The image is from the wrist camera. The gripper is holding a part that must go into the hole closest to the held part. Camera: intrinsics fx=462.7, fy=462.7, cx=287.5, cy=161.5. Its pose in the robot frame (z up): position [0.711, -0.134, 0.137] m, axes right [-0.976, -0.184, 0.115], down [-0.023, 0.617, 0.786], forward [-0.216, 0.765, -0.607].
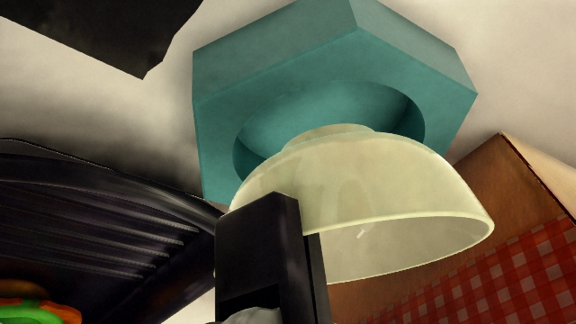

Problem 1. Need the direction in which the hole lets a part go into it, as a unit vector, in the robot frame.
[0.00, 0.00, -1.00]

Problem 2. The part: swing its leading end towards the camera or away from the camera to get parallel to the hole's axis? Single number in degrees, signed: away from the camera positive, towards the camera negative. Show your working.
Leading end at (329, 147)
30 mm back along its center line: (346, 235)
If it were straight, that would be at (346, 226)
The difference has a component of 11.1 px away from the camera
At about 1.58 px/mm, that's 11.1 / 1.58 = 7.0 mm
Its rear end leans asin(7.0 / 30) = 13° that way, so its leading end points towards the camera
Final answer: 13

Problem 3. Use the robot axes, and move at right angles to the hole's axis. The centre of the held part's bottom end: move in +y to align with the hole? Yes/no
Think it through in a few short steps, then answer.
Move right ≈ -0.4 mm, along [-0.92, -0.38, 0.00]
Move away from the camera ≈ 22.8 mm, along [-0.38, 0.92, 0.00]
y: -0.4 × -0.38 + 22.8 × 0.92 = 21.1 mm
Final answer: yes

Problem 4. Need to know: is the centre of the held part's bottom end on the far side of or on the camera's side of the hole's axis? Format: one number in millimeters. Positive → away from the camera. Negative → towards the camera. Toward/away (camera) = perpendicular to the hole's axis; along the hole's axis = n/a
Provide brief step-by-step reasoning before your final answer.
Leading end at (329, 147), hole at (329, 152)
Gap along the axis ≈ 15.7 mm
Pushed straight in, it lands at (321, 113)
Its miss has a component of 39.4 px towards the camera
Scale that way ≈ 1.73 px/mm
Offset = 39.4 / 1.73 = 22.8 mm
Final answer: -22.8

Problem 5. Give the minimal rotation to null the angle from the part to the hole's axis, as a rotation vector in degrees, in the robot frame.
[13, 4, 0]

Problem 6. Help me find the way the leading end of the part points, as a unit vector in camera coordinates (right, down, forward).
[-0.15, -0.90, 0.40]

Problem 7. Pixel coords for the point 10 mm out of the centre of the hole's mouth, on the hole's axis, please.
(333, 172)
